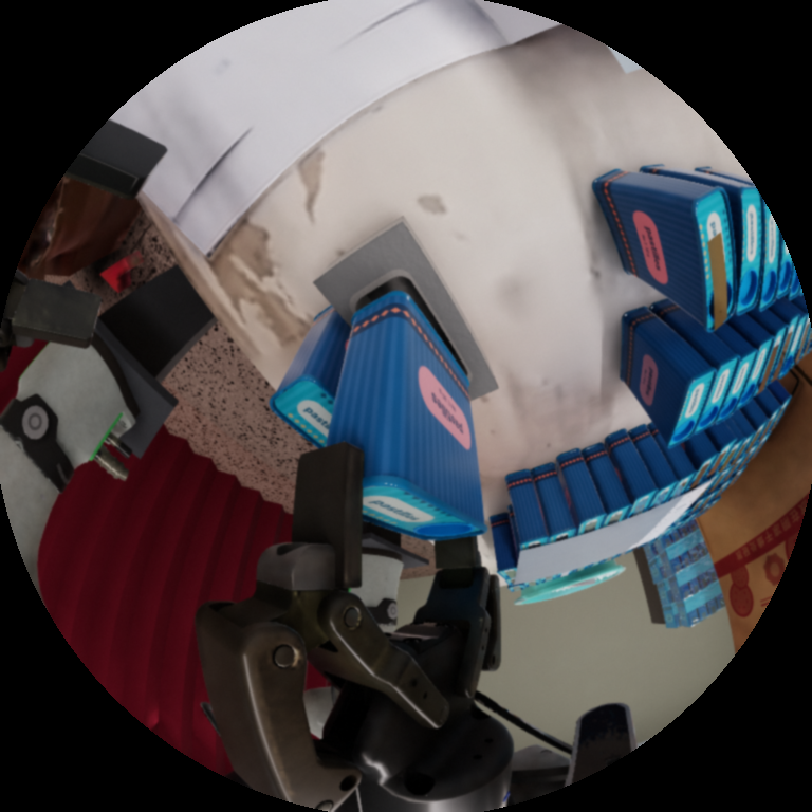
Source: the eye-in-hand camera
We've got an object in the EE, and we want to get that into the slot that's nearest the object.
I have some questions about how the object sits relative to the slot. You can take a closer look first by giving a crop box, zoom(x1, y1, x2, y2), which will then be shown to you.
zoom(230, 240, 660, 670)
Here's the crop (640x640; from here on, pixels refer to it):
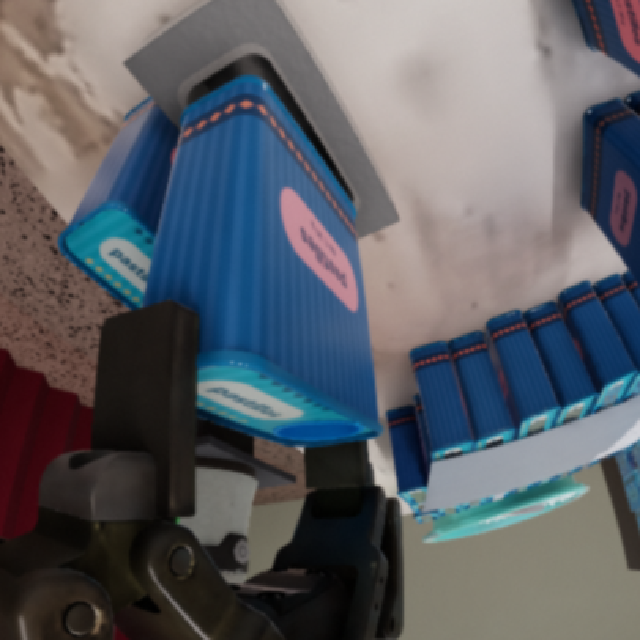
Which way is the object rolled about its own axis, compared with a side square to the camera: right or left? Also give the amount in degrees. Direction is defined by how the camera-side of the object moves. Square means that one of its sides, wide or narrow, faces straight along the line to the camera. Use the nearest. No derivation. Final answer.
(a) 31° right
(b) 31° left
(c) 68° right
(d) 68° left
b
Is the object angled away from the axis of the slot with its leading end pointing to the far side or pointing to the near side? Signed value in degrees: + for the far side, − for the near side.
-10
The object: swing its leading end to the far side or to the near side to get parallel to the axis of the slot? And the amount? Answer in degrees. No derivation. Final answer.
10° to the far side
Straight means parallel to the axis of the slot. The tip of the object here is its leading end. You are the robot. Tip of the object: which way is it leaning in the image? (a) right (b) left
a
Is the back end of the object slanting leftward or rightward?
It slants leftward.
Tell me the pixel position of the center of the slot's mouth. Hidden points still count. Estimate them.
(277, 153)
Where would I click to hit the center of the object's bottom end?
(277, 168)
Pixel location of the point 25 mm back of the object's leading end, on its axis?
(278, 218)
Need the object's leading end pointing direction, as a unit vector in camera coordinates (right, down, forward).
[0.02, -0.80, 0.60]
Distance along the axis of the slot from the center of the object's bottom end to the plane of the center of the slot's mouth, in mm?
13.9 mm
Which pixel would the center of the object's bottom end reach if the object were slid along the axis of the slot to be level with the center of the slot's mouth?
(276, 150)
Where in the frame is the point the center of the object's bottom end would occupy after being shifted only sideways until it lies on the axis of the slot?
(278, 172)
